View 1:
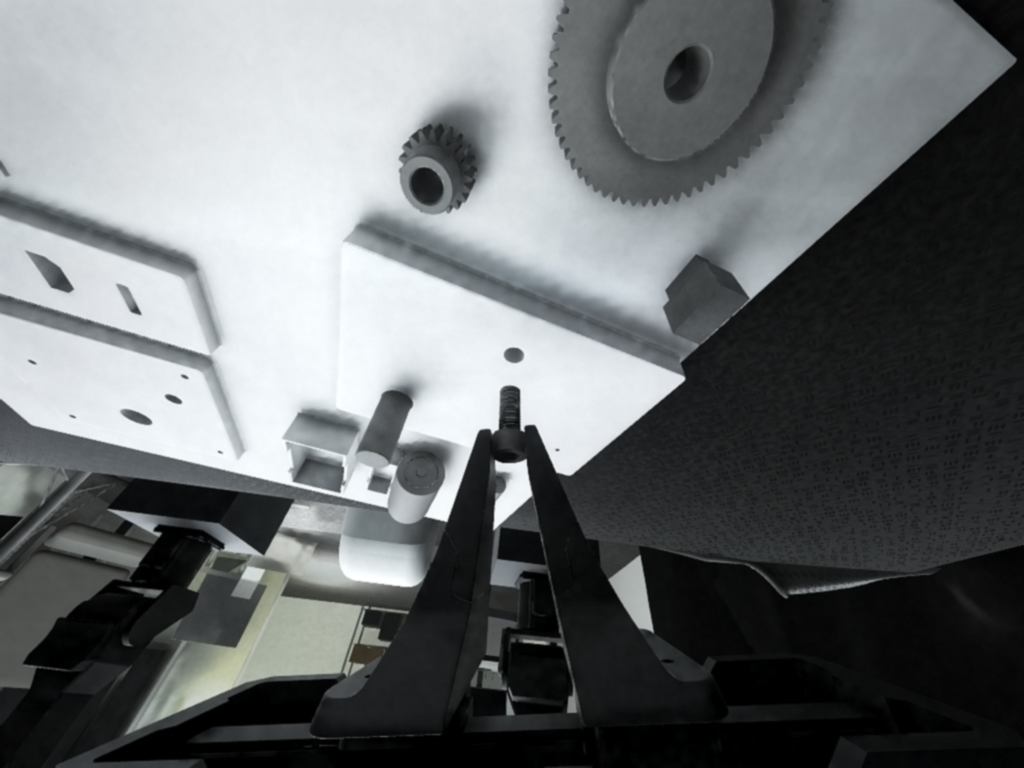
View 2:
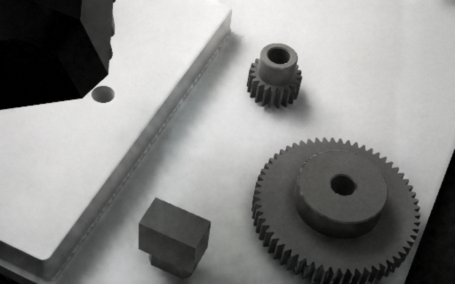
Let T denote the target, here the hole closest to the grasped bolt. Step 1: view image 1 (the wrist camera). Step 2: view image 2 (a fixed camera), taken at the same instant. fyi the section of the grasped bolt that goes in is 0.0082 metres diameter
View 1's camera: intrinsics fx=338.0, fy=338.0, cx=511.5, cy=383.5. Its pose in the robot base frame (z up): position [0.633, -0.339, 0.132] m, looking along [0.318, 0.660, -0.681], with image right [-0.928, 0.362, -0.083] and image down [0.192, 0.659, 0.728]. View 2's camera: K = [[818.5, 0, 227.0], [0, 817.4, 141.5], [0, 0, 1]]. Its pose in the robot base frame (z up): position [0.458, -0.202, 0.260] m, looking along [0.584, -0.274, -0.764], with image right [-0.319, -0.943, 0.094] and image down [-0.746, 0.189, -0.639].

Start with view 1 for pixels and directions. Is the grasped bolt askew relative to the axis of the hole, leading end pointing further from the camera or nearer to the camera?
nearer

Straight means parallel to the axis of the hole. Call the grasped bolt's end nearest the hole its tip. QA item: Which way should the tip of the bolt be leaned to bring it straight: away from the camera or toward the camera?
The tip should be leaned 7° away from the camera.

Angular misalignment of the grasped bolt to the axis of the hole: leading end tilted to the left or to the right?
left
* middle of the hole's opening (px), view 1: (514, 355)
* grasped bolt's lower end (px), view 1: (510, 390)
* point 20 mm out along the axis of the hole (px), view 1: (510, 388)
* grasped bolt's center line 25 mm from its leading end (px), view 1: (509, 448)
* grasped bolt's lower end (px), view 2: (102, 56)
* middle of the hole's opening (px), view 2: (103, 94)
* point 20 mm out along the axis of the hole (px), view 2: (102, 57)
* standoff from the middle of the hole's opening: 21.0 mm
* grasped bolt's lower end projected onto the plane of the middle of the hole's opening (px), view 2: (103, 94)
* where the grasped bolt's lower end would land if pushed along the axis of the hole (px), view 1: (514, 355)

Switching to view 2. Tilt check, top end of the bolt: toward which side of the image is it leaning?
Left

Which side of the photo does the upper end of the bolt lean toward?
The left.
